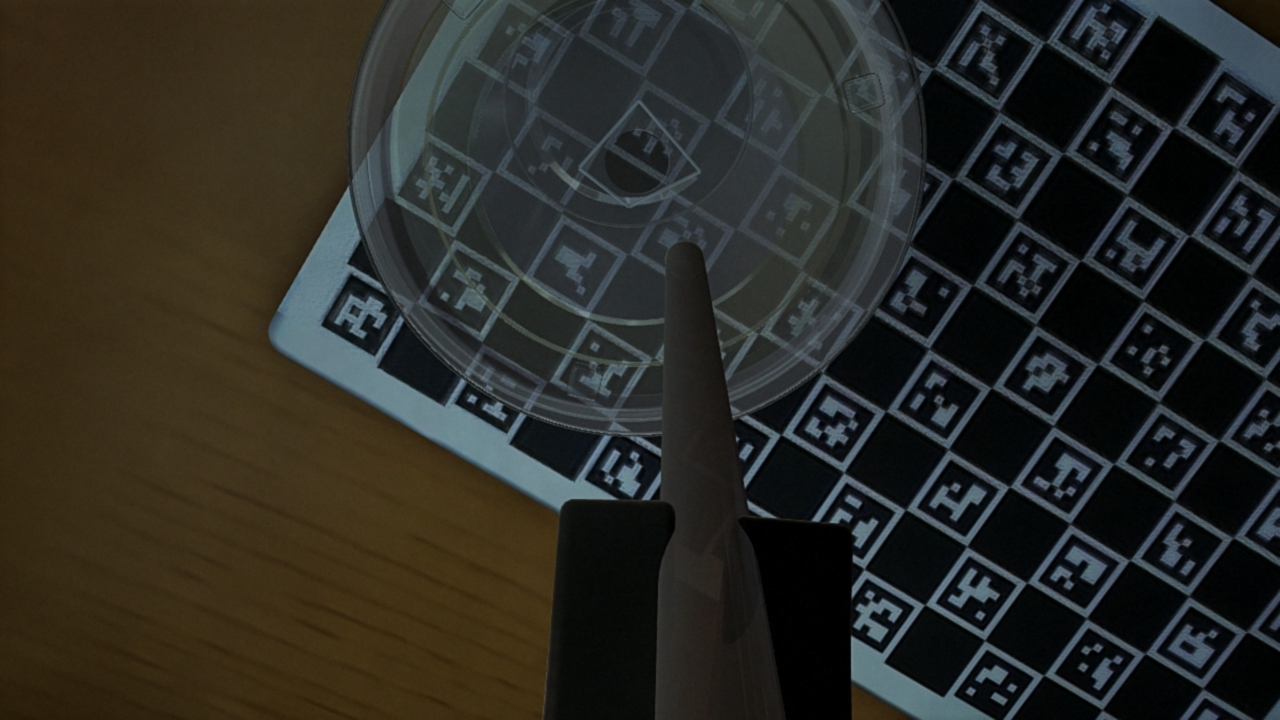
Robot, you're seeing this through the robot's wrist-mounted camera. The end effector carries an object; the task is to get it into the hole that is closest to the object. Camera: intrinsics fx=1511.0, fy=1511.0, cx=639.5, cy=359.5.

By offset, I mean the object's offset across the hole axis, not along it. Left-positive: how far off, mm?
-6.6 mm
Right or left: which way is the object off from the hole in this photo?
It's off to the right.
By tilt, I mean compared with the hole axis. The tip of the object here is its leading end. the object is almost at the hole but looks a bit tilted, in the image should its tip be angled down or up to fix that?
its tip should be angled up.
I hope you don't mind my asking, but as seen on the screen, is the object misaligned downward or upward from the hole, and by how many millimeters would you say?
Downward, 11.3 mm
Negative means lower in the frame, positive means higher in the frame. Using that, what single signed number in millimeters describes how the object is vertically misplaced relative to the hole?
-11.3 mm
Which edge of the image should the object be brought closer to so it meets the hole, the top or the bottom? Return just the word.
top
